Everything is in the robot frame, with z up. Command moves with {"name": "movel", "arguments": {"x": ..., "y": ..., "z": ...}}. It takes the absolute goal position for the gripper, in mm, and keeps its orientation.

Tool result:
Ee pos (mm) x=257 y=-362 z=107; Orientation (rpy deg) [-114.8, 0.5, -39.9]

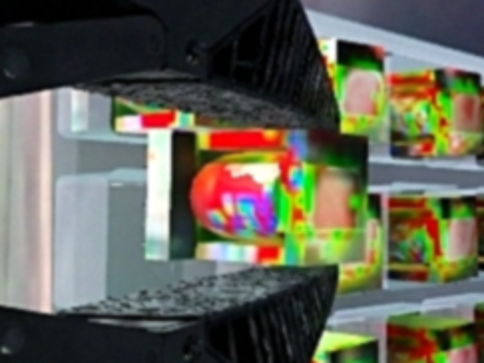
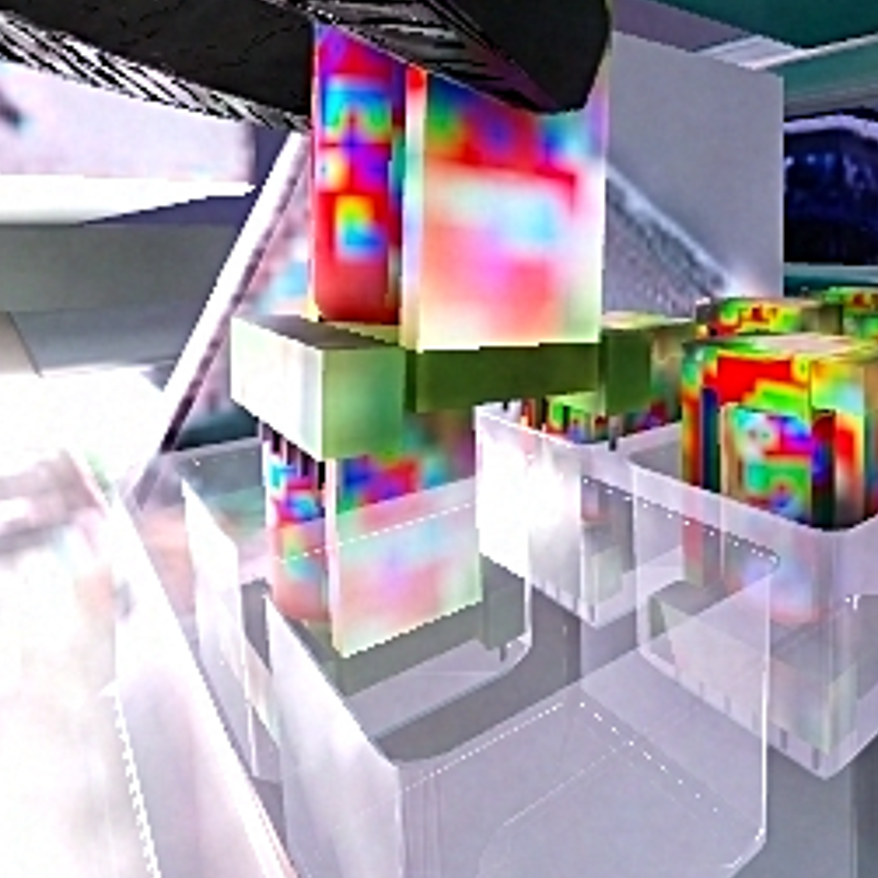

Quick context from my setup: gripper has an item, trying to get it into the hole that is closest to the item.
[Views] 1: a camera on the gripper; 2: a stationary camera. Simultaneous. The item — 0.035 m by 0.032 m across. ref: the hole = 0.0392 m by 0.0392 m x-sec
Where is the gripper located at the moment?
x=257 y=-362 z=107
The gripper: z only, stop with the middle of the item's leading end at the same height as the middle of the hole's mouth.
{"name": "movel", "arguments": {"x": 257, "y": -362, "z": 97}}
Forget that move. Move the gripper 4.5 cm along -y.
{"name": "movel", "arguments": {"x": 257, "y": -407, "z": 107}}
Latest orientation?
[-114.8, 0.5, -39.9]
